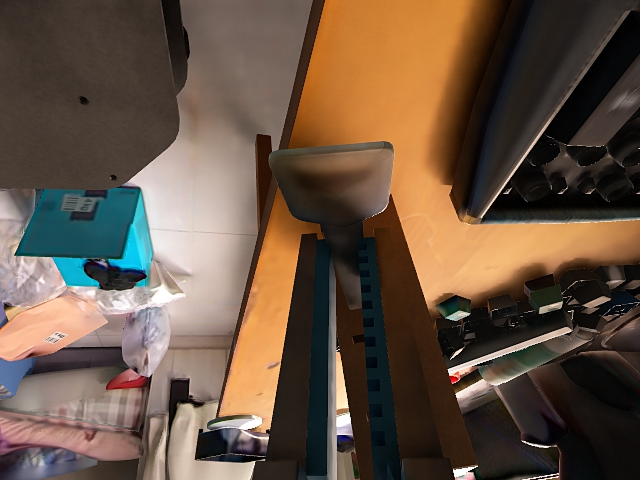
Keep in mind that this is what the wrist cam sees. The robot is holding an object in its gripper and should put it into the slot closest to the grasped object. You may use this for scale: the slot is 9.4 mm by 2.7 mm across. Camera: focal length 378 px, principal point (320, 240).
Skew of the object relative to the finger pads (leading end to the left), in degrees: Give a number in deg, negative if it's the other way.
-2
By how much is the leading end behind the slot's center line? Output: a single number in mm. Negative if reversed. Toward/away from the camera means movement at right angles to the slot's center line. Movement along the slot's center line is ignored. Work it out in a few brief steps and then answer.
Leading end at (357, 307), slot at (365, 337)
Gap along the axis ≈ 22.7 mm
Pushed straight in, it lands at (363, 335)
Its miss has a component of 2.9 px away from the viewer
Scale that way ≈ 2.81 px/mm
Offset = 2.9 / 2.81 = 1.0 mm
So: 1.0
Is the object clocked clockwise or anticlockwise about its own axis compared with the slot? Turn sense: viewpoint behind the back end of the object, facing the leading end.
Clockwise
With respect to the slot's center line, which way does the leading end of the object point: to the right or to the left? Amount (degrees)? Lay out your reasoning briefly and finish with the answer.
Leading end at (357, 307)
50 mm back along its center line: (337, 186)
If it were straight, that would be at (335, 195)
The difference has a component of 3.4 px to the right
At about 5.2 px/mm, that's 3.4 / 5.2 = 0.7 mm
Its back end leans asin(0.7 / 50) = 1° that way, so its leading end points to the left
So: Left, 1°
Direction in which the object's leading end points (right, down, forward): [0.16, 0.61, 0.78]
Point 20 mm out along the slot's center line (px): (361, 313)
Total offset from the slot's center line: 1.2 mm
